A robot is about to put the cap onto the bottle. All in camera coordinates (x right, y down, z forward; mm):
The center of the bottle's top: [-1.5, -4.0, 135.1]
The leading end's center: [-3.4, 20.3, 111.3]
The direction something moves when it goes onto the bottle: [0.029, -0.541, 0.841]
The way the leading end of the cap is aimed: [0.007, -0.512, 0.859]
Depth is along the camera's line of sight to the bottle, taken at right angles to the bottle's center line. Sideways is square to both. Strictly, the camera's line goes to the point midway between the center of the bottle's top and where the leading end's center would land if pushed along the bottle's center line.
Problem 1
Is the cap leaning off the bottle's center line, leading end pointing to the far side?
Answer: yes
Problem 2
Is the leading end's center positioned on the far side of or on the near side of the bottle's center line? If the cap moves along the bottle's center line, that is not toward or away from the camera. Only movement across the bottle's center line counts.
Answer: far side
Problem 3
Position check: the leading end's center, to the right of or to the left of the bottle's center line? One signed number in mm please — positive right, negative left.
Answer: -0.4
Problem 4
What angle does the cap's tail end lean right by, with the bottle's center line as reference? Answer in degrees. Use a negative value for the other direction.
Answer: 1
